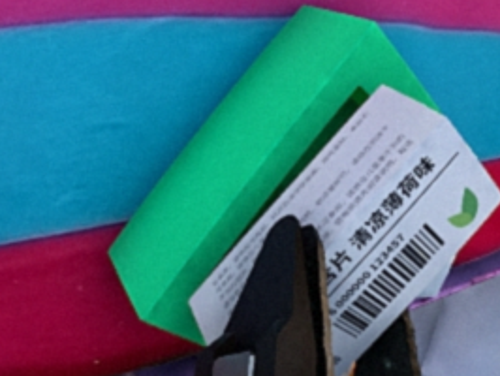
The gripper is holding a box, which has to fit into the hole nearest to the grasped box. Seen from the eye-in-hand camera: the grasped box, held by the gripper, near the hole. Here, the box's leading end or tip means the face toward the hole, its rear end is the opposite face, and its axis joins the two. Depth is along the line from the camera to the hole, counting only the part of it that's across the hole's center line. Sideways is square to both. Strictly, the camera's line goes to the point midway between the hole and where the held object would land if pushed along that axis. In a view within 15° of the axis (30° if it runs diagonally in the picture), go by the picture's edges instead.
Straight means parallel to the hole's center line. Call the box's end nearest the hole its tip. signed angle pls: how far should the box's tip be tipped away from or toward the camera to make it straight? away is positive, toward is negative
-5.2°
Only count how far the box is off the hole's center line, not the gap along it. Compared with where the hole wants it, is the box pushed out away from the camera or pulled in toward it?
Pulled in
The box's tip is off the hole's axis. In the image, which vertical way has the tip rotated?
Up
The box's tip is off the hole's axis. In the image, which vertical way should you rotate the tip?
Down
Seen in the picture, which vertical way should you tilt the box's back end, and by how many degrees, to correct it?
Up, 5.4°
